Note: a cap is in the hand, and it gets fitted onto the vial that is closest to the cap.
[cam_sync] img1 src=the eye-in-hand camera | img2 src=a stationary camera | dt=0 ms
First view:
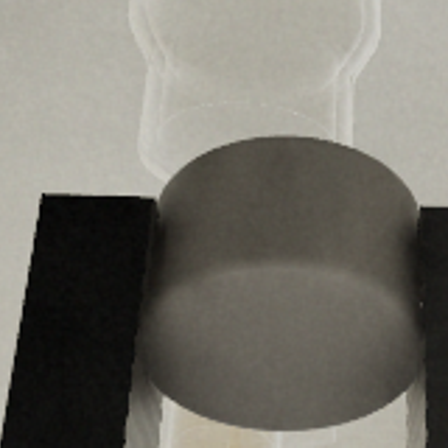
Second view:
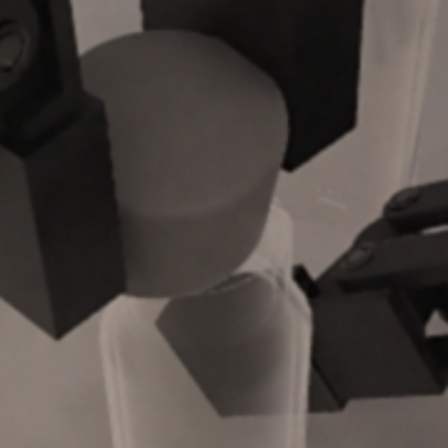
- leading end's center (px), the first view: (288, 222)
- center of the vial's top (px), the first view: (245, 171)
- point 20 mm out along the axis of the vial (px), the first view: (226, 431)
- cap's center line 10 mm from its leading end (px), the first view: (281, 331)
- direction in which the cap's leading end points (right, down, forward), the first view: [-0.01, -0.68, 0.74]
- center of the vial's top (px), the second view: (199, 225)
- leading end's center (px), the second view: (151, 209)
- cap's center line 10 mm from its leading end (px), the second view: (162, 133)
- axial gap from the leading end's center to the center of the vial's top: 3 mm
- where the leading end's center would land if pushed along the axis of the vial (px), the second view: (153, 233)
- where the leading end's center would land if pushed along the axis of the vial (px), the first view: (290, 188)
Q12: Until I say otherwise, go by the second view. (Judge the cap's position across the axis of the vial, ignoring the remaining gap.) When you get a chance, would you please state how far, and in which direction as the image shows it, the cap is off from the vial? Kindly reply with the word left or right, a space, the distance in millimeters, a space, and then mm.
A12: left 4 mm
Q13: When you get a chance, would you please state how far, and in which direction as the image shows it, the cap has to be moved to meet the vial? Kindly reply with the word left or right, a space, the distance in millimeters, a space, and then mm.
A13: right 4 mm
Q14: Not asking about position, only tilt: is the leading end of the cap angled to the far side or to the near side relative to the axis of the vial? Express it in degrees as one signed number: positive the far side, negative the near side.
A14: 9.4
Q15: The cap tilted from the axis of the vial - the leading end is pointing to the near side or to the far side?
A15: far side
